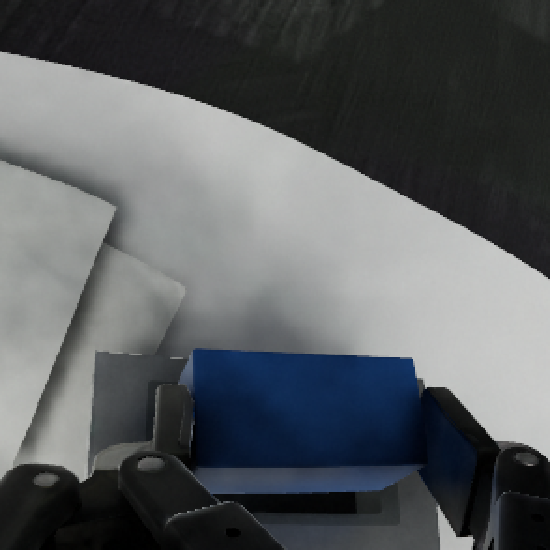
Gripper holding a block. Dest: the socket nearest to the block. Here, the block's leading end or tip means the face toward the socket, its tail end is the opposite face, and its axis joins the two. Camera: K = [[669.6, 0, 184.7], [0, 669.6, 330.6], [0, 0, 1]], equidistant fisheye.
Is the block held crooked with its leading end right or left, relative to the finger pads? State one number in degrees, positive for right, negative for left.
-9
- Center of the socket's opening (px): (277, 455)
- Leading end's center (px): (279, 442)
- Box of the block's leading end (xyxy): [172, 390, 381, 494]
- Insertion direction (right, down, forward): [-0.18, 0.43, 0.89]
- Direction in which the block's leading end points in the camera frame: [-0.18, 0.43, 0.88]
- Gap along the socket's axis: 7.1 mm
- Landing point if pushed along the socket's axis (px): (272, 449)
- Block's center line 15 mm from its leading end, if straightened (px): (297, 426)
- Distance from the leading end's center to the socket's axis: 2.3 mm
